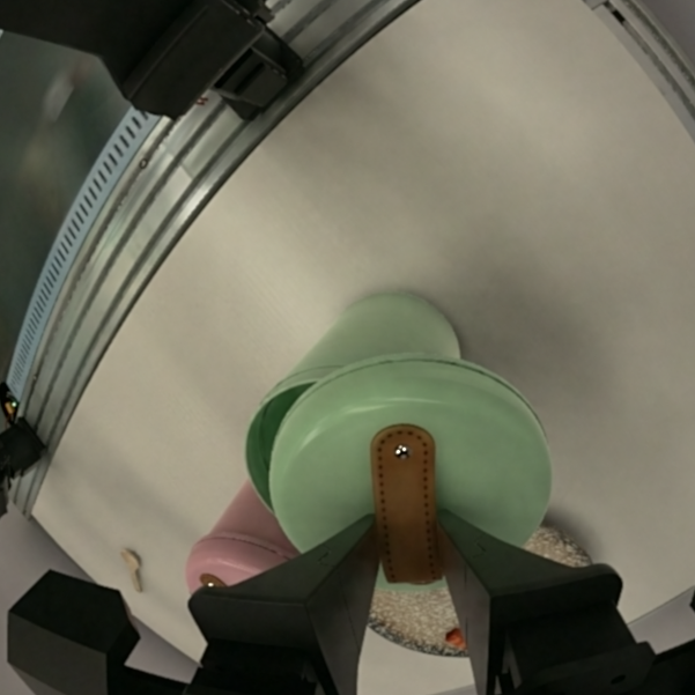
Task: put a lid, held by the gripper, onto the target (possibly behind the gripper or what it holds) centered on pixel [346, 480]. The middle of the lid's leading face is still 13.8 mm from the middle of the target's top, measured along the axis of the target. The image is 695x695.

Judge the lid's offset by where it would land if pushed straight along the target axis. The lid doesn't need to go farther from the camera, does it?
Yes, it does.
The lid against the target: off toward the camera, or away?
toward the camera
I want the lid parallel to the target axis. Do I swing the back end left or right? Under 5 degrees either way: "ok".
Left
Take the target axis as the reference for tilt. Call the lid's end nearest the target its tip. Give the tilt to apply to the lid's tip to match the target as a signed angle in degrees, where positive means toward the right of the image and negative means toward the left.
+8°
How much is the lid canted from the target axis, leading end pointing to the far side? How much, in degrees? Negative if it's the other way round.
0
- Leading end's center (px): [411, 479]
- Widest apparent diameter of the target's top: 223 px
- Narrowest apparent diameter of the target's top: 168 px
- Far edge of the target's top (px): [331, 549]
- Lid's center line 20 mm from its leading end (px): [413, 514]
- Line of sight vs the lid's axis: 40 degrees
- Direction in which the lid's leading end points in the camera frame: [-0.03, -0.33, 0.94]
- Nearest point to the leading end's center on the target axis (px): [338, 499]
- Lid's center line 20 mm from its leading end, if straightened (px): [406, 512]
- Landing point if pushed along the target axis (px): [414, 460]
